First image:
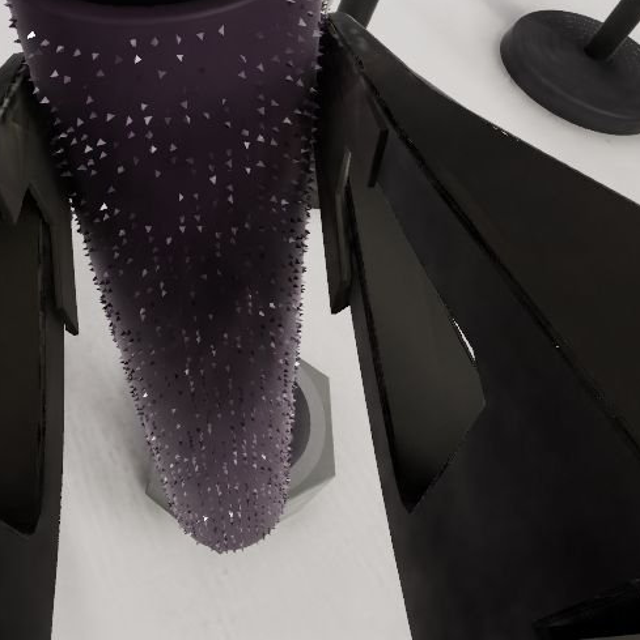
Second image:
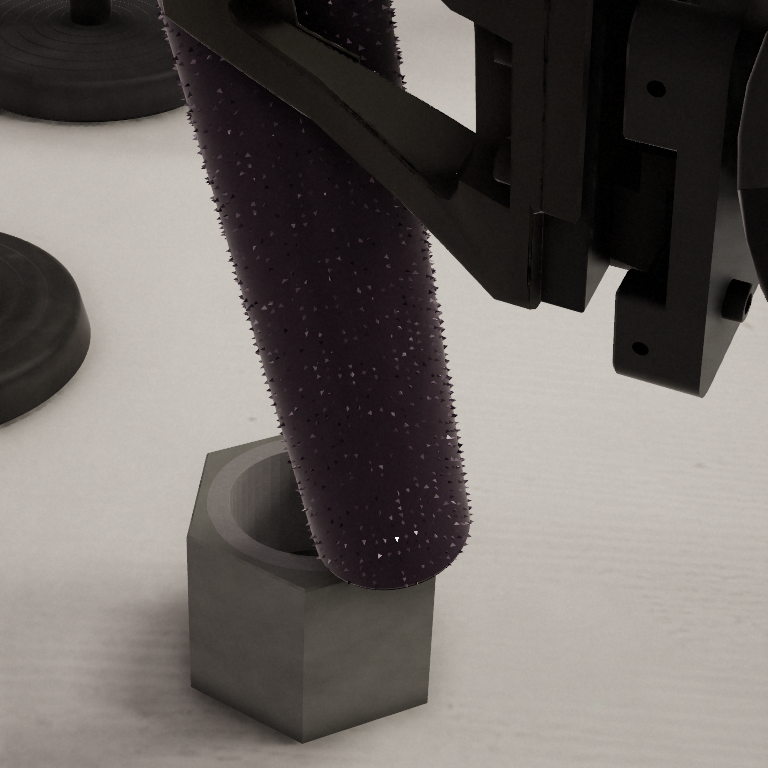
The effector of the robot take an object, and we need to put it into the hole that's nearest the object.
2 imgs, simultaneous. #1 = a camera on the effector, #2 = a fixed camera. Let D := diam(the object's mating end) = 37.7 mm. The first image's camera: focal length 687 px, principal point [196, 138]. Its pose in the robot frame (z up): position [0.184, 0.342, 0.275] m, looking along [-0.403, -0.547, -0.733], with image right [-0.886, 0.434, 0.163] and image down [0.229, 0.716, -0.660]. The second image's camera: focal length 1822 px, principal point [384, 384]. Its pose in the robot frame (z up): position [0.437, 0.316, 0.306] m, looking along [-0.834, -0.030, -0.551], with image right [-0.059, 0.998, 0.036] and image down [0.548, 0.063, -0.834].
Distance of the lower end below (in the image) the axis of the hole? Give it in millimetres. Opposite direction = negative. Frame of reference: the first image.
+25.6
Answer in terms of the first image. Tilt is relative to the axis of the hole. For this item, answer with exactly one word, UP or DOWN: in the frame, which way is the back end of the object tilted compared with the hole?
UP
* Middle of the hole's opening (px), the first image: [250, 413]
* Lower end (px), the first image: [227, 487]
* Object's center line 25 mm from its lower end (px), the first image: [223, 453]
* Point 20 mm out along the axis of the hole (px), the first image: [264, 390]
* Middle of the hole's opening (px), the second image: [318, 500]
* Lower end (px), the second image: [393, 532]
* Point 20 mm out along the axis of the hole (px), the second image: [319, 430]
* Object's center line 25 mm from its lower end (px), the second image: [375, 454]
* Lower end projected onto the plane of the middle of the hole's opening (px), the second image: [391, 560]
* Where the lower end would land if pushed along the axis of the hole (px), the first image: [222, 494]
